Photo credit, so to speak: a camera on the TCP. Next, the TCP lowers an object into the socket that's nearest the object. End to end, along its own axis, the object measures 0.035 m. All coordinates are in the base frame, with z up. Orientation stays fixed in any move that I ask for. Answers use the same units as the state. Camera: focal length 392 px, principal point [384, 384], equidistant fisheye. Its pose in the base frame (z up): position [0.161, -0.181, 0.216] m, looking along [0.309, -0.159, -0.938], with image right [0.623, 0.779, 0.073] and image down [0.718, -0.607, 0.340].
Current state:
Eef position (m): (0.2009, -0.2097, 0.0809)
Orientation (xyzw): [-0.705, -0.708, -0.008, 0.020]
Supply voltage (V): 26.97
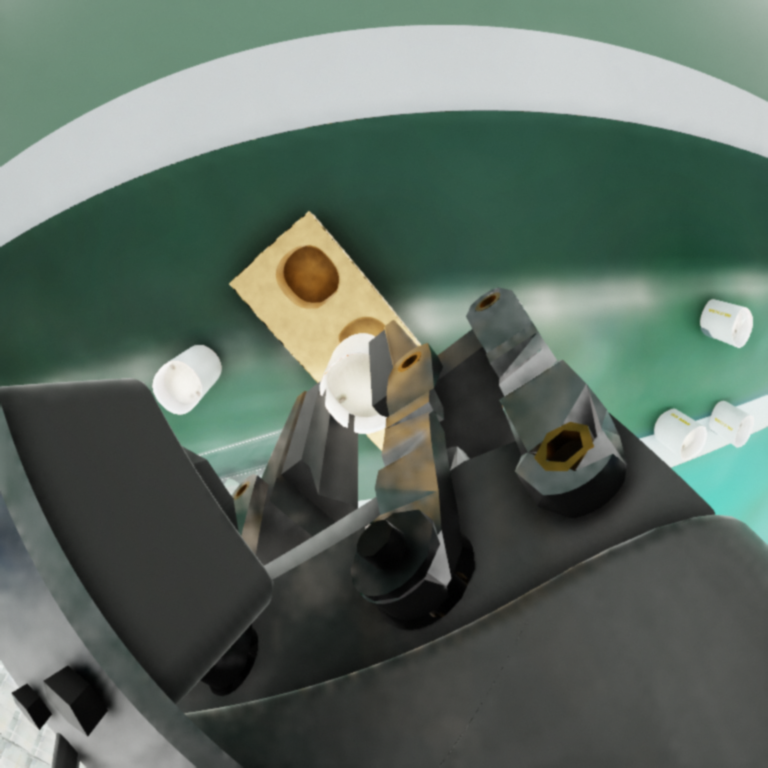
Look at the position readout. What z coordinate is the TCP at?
0.0809 m
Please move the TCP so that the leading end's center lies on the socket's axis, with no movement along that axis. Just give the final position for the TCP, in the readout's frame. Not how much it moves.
(0.2019, -0.2077, 0.0809)
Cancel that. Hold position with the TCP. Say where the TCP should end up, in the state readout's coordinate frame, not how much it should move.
(0.2009, -0.2097, 0.0809)
